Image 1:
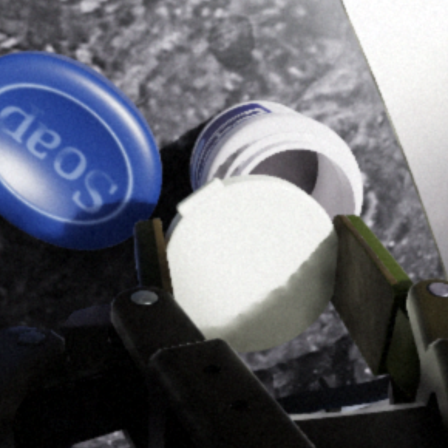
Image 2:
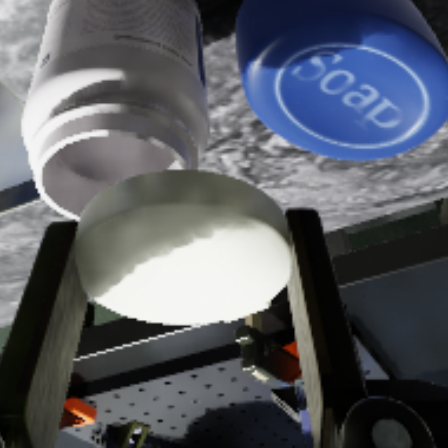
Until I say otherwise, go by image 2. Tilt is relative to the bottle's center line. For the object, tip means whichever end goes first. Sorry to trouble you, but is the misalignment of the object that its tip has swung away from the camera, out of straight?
Yes
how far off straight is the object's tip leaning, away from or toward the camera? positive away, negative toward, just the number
+2°
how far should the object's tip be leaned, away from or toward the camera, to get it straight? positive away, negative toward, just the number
-2°
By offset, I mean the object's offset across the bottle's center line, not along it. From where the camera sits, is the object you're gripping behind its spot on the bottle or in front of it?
In front
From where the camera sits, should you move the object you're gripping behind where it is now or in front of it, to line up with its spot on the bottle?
Behind
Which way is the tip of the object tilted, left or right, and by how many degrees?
Right, 2 degrees
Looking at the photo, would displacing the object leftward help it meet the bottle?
Yes
